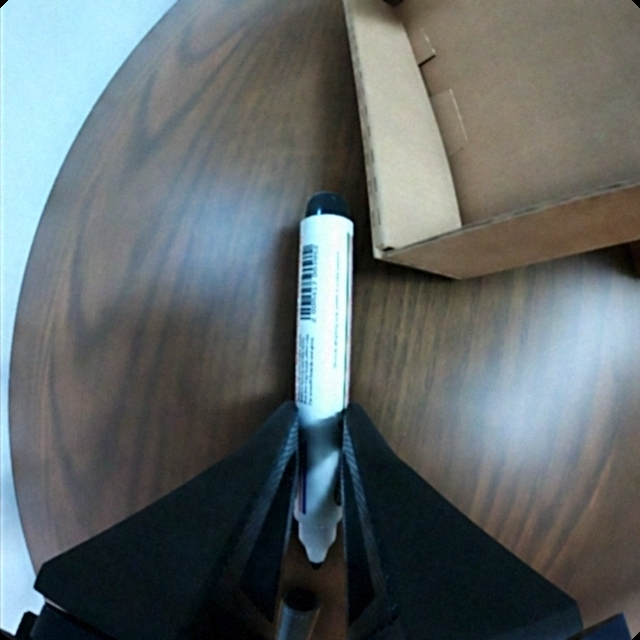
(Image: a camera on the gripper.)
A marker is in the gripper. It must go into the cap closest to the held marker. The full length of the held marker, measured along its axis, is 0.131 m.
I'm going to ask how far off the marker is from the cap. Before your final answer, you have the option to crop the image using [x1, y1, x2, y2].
[260, 500, 400, 640]
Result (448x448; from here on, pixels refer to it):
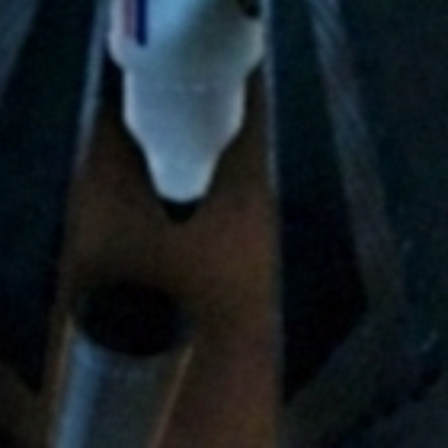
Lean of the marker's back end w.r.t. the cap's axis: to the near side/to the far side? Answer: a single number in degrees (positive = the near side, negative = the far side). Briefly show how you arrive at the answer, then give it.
If it were straight, the marker would be seen about 51° from end-on
It's seen about 45° from end-on
Its back end leans 51 - 45 = 6° to the near side, so its leading end points to the far side
=> 6
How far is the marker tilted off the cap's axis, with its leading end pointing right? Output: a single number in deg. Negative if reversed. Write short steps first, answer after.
Leading end at [179, 221]
30 mm back along its center line: [186, 28]
If it were straight, that would be at [228, 18]
The difference has a component of 38.5 px left
At about 9.49 px/mm, that's 38.5 / 9.49 = 4.1 mm
Its back end leans asin(4.1 / 30) = 8° that way, so its leading end points right
=> 8
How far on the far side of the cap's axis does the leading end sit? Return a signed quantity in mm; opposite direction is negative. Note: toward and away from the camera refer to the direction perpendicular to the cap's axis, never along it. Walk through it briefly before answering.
Leading end at [179, 221], cap at [134, 318]
Gap along the axis ≈ 15.6 mm
Pushed straight in, it lands at [157, 306]
Its miss has a component of 16.9 px to the far side
Scale that way ≈ 5.05 px/mm
Offset = 16.9 / 5.05 = 3.3 mm
=> 3.3
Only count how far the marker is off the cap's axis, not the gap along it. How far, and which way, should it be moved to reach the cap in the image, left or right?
2.4 mm left
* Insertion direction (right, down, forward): [-0.18, 0.98, -0.12]
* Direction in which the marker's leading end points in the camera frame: [-0.03, 1.00, -0.03]
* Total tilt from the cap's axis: 10°
